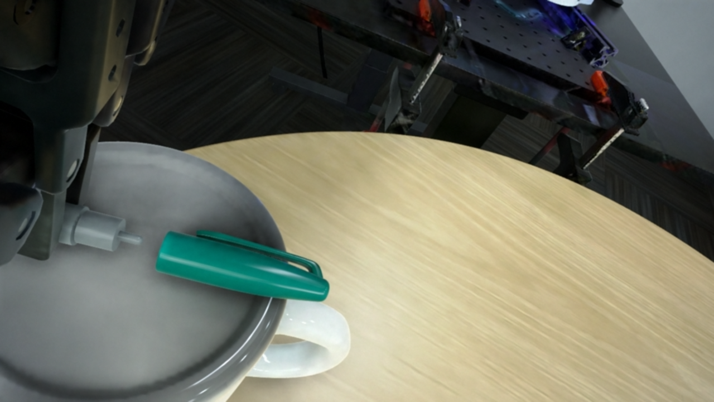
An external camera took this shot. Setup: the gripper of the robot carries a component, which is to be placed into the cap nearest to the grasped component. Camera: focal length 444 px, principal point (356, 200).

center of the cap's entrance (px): (162, 250)
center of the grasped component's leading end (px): (143, 241)
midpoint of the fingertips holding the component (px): (25, 216)
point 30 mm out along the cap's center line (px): (51, 222)
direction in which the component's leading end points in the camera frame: [0.93, 0.28, 0.23]
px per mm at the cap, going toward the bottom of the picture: 3.5
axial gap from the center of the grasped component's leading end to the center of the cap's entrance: 5.8 mm
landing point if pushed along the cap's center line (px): (163, 246)

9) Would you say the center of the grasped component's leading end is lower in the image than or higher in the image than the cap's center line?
higher

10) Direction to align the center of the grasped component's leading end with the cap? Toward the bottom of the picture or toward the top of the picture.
down

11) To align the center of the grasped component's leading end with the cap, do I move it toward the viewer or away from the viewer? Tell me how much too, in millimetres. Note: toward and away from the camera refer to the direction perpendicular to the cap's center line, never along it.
1.4 mm away

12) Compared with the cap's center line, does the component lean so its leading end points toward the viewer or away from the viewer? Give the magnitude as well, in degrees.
0°
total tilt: 0°
